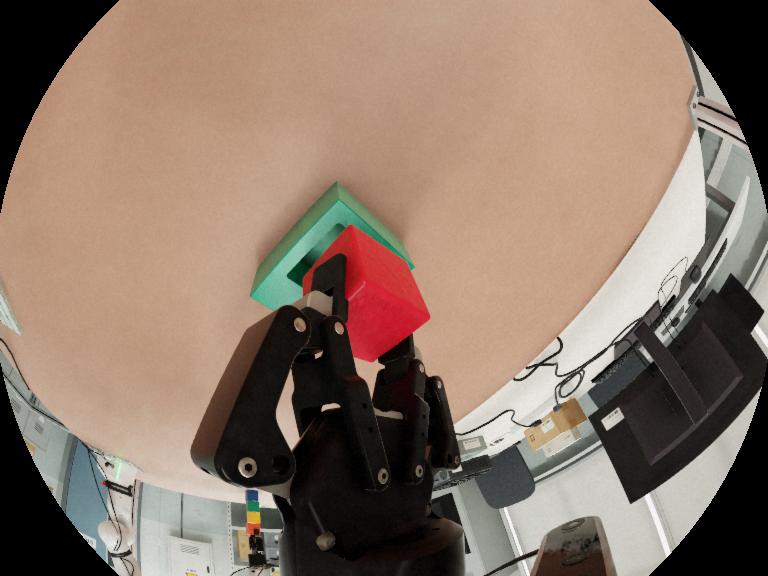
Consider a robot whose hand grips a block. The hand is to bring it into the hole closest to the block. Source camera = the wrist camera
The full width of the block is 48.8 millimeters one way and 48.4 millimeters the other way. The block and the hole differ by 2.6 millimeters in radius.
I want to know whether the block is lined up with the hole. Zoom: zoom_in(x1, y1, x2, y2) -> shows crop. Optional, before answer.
zoom_in(230, 120, 480, 370)
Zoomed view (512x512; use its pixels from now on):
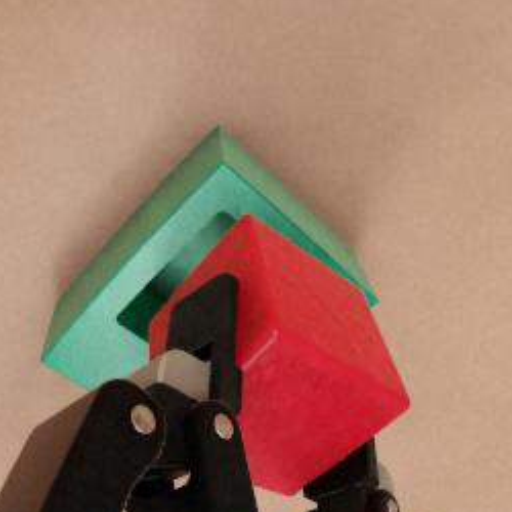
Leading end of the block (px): (256, 305)
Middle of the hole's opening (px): (225, 312)
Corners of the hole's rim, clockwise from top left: (222, 208), (336, 305), (229, 393), (112, 320)
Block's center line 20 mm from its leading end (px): (265, 349)
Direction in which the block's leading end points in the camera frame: [-0.21, -0.68, 0.70]
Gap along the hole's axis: 11.4 mm
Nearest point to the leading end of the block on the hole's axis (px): (228, 333)

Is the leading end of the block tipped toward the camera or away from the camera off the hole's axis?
Toward

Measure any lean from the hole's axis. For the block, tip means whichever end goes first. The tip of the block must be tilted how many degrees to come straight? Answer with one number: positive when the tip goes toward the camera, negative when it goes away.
-4°

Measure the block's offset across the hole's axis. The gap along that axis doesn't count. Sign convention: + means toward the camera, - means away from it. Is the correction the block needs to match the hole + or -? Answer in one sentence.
The correction is -.

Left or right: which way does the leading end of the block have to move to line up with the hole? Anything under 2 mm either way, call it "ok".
Left

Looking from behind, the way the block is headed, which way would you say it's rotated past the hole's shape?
Counterclockwise.
